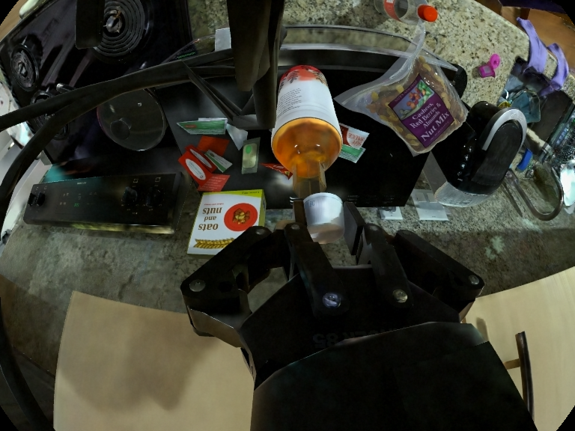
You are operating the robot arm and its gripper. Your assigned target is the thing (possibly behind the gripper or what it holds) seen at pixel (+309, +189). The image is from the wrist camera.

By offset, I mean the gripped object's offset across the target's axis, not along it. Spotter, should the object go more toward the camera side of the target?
Yes

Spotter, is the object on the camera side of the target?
No

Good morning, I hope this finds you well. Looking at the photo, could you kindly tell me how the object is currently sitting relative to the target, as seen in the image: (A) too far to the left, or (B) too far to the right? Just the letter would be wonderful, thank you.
B

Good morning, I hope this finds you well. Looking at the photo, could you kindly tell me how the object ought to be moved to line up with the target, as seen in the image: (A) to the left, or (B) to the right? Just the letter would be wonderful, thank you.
A
